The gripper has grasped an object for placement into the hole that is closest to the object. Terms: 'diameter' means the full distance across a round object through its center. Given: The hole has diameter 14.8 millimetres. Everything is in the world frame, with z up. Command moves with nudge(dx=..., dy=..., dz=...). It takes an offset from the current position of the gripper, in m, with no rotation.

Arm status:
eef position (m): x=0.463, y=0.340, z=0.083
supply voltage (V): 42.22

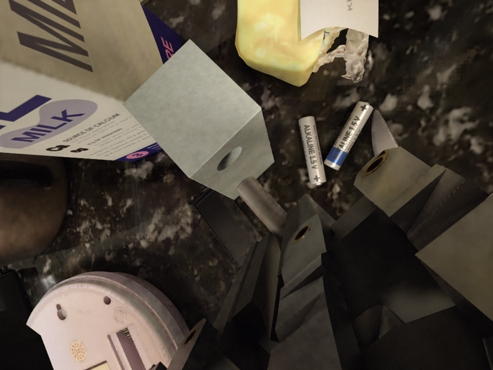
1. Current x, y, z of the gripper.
x=0.463, y=0.340, z=0.083
